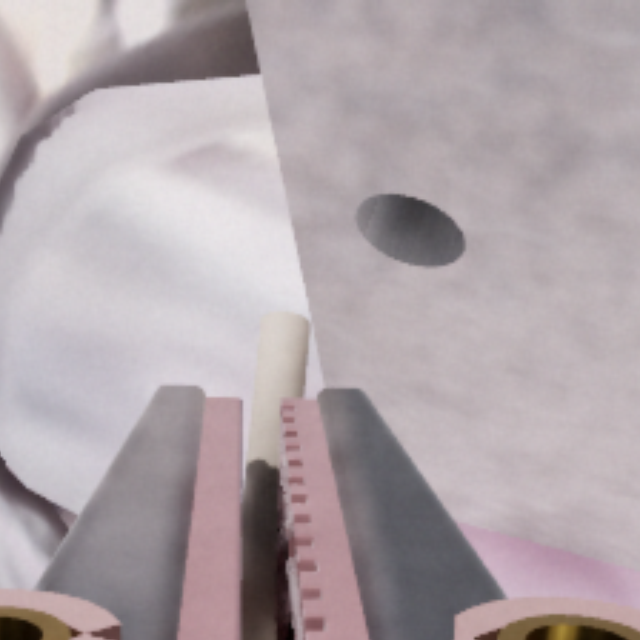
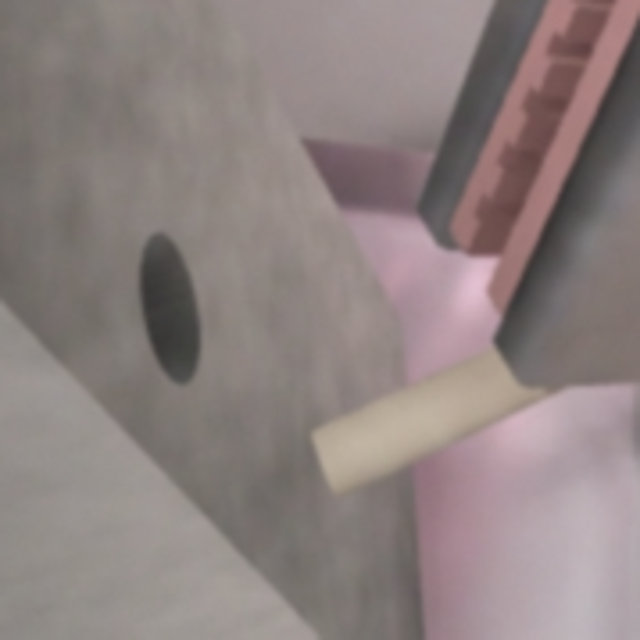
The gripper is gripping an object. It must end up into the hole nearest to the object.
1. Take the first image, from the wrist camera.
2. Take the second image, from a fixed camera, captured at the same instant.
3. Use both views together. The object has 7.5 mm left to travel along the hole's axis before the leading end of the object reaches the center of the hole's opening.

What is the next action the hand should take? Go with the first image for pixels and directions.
Tilt the object's back end 14 degrees to the left, pivoting on its leading end. Shift the object 8 mm to the right and 10 mm nearer to the camera. Then push it straight in.
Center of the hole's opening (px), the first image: (409, 231)
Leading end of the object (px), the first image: (285, 323)
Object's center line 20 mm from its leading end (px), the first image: (265, 525)
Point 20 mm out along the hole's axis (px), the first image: (336, 431)
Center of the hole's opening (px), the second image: (171, 308)
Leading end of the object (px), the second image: (325, 465)
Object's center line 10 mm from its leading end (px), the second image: (470, 396)
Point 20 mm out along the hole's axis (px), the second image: (472, 229)
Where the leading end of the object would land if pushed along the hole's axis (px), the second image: (208, 498)
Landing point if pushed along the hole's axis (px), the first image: (311, 256)
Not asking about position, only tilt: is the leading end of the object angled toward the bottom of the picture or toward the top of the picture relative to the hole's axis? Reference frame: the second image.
Down
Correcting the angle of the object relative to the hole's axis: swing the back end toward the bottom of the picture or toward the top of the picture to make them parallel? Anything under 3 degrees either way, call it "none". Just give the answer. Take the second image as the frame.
Down
